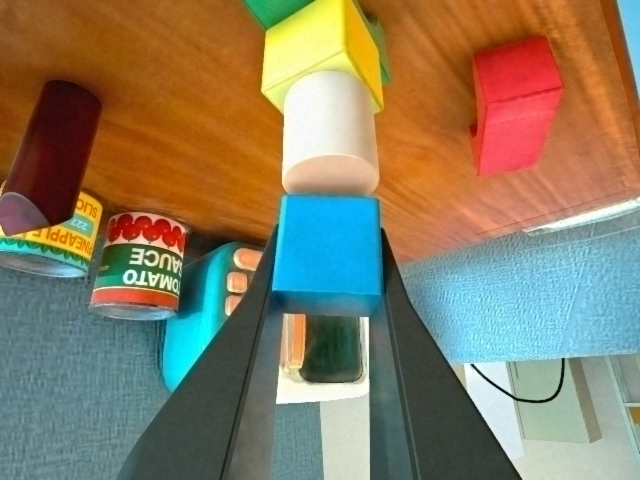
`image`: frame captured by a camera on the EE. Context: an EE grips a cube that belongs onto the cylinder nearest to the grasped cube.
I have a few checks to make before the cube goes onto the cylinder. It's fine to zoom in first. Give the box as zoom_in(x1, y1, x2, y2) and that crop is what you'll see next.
zoom_in(210, 70, 460, 320)
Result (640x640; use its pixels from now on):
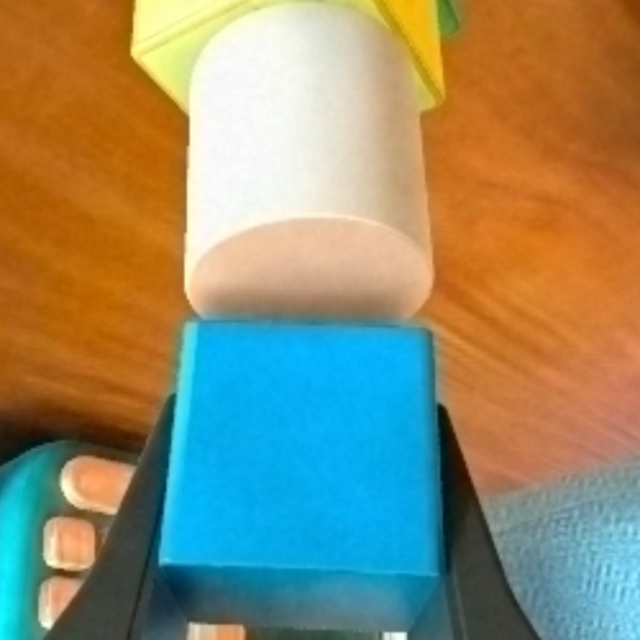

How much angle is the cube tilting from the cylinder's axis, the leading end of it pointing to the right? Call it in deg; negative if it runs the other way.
3.3

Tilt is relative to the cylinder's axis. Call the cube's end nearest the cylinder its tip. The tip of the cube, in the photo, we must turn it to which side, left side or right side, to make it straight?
left

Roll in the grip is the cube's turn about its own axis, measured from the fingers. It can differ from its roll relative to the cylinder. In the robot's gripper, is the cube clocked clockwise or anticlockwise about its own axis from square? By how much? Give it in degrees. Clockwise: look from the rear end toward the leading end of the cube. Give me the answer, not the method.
0.2 degrees clockwise

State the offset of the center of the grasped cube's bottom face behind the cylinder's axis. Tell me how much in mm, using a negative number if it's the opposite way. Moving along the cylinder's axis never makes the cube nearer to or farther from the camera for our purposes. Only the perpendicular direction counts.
14.6

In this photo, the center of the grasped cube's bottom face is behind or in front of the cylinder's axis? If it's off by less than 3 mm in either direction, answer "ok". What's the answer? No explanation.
behind

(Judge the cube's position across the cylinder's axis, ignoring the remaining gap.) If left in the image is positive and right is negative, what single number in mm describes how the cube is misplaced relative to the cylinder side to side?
+0.7 mm
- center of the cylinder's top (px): (309, 291)
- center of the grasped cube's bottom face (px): (305, 379)
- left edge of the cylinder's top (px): (185, 296)
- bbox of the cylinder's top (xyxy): [185, 216, 433, 350]
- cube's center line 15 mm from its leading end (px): (301, 489)
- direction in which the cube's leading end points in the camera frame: [0.04, -0.91, 0.40]
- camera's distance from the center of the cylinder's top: 10.9 cm
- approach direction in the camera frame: [-0.01, -0.92, 0.39]
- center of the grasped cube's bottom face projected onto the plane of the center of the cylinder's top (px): (305, 352)
